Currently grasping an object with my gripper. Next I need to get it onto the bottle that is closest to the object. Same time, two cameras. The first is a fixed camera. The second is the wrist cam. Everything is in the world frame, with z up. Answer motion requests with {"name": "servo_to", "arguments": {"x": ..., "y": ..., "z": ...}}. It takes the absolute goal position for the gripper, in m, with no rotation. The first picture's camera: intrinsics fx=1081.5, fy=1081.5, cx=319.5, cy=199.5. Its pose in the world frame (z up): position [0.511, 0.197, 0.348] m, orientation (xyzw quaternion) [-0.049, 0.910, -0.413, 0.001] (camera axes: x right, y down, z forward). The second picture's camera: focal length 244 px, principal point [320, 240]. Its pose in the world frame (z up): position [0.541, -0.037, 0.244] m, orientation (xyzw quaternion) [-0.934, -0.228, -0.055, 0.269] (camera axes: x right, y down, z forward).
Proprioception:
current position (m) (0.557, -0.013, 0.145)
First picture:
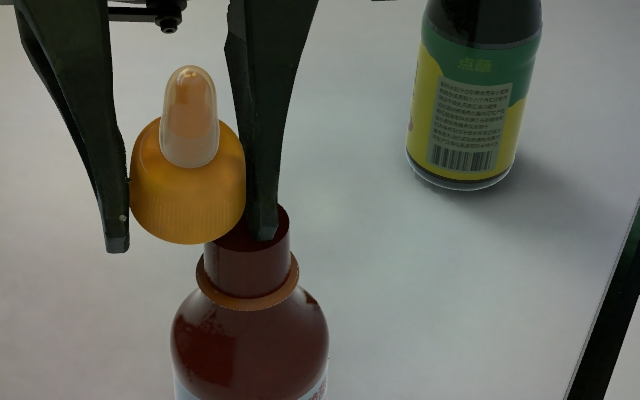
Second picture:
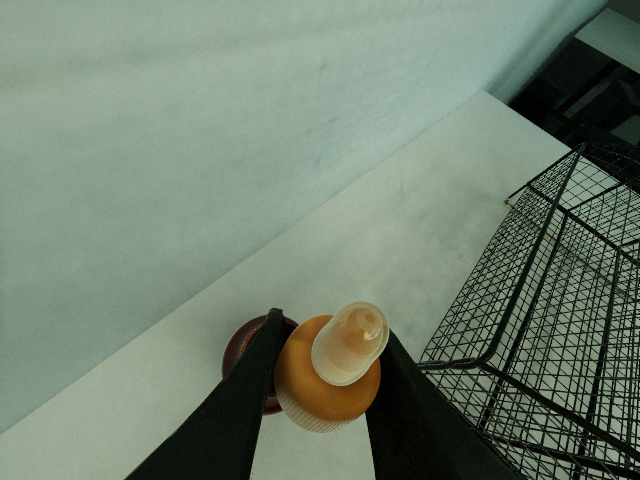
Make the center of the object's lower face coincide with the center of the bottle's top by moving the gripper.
{"name": "servo_to", "arguments": {"x": 0.540, "y": -0.013, "z": 0.137}}

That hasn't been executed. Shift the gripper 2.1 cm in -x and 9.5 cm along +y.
{"name": "servo_to", "arguments": {"x": 0.536, "y": 0.082, "z": 0.145}}
